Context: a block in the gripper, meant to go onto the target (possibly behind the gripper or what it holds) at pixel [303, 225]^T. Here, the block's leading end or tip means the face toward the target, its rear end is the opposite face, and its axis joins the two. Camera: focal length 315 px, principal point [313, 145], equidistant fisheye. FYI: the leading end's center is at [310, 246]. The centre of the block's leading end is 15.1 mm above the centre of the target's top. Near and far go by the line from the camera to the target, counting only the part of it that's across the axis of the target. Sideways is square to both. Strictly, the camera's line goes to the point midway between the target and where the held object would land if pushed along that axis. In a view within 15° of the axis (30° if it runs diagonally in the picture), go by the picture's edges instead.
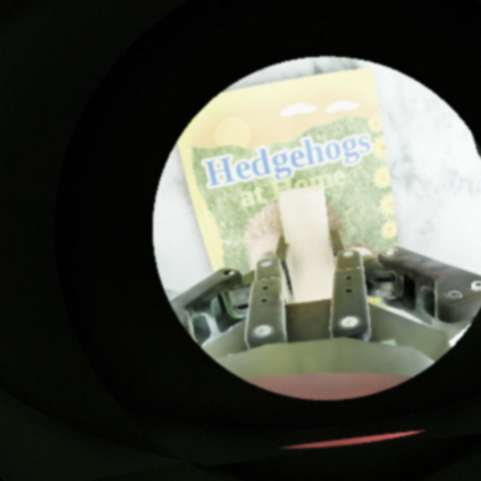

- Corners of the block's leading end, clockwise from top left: [280, 189], [323, 184], [336, 294], [298, 299]
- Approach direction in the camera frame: [-0.22, -0.08, 0.97]
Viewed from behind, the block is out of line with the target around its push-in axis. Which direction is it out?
Clockwise
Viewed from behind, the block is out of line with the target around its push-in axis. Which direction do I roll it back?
Counterclockwise
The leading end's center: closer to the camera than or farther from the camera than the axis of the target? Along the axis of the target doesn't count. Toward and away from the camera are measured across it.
Farther
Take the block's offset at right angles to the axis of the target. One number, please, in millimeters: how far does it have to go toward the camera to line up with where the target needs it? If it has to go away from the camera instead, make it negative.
+8.0 mm
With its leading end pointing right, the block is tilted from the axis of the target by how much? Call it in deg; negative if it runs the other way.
11
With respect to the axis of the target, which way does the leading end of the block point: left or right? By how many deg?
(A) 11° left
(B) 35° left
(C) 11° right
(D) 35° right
C
